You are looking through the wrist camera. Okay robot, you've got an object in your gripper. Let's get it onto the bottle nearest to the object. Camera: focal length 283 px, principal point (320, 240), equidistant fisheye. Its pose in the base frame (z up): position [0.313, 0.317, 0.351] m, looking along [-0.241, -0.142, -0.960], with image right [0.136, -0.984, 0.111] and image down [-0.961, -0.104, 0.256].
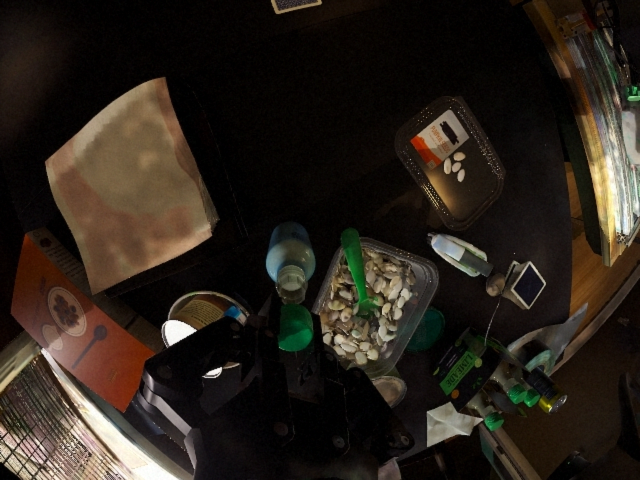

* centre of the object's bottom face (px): (291, 319)
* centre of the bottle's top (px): (292, 294)
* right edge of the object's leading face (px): (311, 318)
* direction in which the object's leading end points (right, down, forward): [-0.11, -0.33, 0.94]
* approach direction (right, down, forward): [-0.11, -0.26, 0.96]
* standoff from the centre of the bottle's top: 29.4 mm
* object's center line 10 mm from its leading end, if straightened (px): (292, 327)
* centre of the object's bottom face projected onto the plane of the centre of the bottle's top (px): (291, 299)
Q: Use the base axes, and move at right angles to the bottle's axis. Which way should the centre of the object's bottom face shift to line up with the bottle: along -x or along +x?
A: +x
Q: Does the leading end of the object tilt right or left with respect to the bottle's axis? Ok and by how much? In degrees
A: 0°
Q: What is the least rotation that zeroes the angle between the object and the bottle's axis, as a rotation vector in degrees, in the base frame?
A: [0, 5, 0]
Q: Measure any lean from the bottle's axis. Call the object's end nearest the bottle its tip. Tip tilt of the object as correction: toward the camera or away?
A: As correction, the tip should be tilted 5° away from the camera.
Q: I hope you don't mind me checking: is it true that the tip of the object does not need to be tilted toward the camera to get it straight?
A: Yes
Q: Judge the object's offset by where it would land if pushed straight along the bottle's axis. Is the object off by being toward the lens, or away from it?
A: Away from the lens, 4.1 mm.
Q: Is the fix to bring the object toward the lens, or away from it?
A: Toward the lens, 4.1 mm.
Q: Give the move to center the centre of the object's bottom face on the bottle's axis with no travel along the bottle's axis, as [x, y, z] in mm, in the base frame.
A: [4.2, -0.4, 0.0]
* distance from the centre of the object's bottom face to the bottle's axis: 4.2 mm
